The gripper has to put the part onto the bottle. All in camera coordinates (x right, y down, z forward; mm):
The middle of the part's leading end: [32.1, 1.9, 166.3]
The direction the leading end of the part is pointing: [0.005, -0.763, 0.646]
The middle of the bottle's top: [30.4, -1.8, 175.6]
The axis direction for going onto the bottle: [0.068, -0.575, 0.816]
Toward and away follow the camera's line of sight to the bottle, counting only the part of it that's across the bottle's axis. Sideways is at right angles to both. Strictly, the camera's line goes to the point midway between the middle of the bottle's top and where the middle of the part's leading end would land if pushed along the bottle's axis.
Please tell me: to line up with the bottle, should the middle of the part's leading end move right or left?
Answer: Left
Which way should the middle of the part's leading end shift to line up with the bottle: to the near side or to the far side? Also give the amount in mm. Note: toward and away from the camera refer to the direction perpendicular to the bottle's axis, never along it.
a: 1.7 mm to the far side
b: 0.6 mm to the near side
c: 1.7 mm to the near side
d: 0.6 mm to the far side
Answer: a
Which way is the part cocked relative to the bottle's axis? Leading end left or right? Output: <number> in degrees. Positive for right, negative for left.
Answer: 0
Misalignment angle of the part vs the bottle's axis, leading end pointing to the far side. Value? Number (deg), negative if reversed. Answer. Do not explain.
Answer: -15
